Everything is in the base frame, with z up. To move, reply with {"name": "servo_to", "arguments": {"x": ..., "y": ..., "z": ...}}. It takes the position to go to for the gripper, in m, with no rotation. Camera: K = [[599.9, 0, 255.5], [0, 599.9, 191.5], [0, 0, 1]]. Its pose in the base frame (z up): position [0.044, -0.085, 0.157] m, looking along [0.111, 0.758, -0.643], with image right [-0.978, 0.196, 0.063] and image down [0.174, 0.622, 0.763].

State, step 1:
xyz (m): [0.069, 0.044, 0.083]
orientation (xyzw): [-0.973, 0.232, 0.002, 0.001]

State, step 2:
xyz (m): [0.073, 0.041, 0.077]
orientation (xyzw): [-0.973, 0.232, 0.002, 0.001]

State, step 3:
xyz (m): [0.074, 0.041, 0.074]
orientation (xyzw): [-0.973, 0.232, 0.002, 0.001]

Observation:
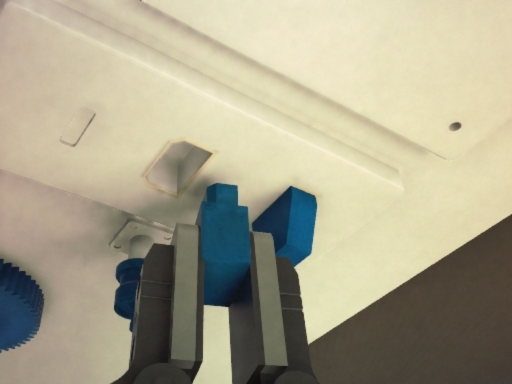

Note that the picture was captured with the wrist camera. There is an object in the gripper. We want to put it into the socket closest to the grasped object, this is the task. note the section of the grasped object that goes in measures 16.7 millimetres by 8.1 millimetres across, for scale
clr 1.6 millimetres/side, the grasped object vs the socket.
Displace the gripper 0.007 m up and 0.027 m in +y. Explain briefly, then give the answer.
Now at [0.074, 0.041, 0.074]
Move by [0.000, 0.027, 0.007]
x: 0.074 + 0.000 = 0.074
y: 0.041 + 0.027 = 0.068
z: 0.074 + 0.007 = 0.081
Answer: {"name": "servo_to", "arguments": {"x": 0.074, "y": 0.068, "z": 0.081}}
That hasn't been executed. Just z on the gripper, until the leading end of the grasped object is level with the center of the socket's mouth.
{"name": "servo_to", "arguments": {"x": 0.074, "y": 0.041, "z": 0.067}}
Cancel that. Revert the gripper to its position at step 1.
{"name": "servo_to", "arguments": {"x": 0.069, "y": 0.044, "z": 0.083}}
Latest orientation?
[-0.973, 0.232, 0.002, 0.001]
